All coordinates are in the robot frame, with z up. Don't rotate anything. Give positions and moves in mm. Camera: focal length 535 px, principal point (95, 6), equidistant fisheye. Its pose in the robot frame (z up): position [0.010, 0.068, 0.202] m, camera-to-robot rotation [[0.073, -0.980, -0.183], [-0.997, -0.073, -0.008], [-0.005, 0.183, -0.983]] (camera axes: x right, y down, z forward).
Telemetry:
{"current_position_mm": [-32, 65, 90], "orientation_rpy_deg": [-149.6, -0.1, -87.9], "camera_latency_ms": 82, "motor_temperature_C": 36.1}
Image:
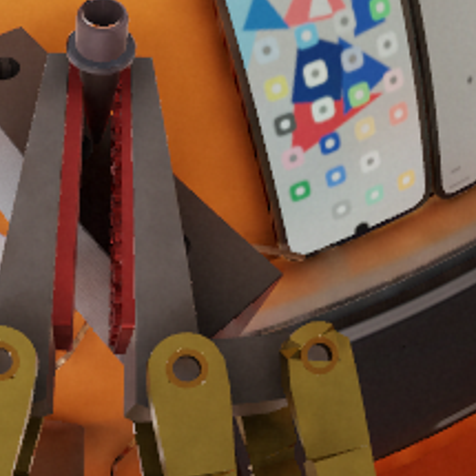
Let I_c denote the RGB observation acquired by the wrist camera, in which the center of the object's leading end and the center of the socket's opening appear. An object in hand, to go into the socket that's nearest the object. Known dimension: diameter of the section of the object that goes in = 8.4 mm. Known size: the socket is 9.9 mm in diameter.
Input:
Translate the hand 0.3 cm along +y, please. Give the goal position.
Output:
[-32, 68, 90]
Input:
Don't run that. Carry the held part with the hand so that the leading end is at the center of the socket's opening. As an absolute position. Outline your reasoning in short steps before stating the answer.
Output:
Now at [-32, 65, 90]
Move by [-3, 6, -1]
x: -32 - 3 = -35
y: 65 + 6 = 71
z: 90 - 1 = 89
Answer: [-35, 71, 89]
